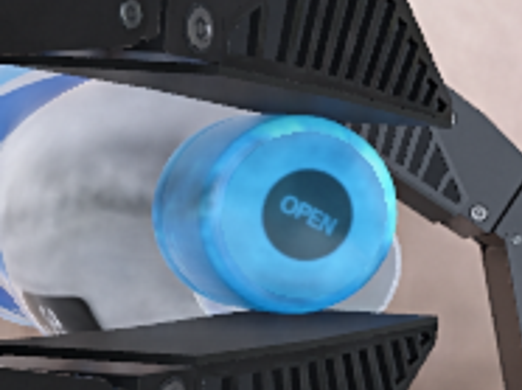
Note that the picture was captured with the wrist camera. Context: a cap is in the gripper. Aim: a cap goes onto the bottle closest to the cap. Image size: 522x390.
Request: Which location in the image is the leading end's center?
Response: (255, 210)
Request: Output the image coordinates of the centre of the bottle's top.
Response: (335, 270)
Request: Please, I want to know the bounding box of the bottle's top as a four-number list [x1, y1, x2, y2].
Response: [263, 199, 401, 341]
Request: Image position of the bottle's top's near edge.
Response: (267, 250)
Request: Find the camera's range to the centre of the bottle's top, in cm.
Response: 23.8 cm
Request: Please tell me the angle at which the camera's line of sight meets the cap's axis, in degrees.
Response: 25°
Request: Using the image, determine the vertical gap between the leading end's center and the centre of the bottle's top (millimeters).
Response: 4 mm
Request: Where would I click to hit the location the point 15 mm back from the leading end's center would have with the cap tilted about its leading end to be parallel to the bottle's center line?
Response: (303, 224)
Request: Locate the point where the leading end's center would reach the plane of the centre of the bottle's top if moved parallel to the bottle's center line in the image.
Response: (242, 207)
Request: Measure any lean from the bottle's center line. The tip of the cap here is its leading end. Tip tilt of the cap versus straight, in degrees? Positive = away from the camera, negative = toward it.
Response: +3°
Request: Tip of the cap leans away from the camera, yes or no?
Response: Yes
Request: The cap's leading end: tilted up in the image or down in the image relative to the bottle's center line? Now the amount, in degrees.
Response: down, 5°
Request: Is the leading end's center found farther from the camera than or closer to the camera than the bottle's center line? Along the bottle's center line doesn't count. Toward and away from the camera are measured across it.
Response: closer
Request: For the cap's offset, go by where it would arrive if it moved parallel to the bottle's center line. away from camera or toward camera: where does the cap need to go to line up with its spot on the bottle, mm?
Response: away from camera, 19 mm
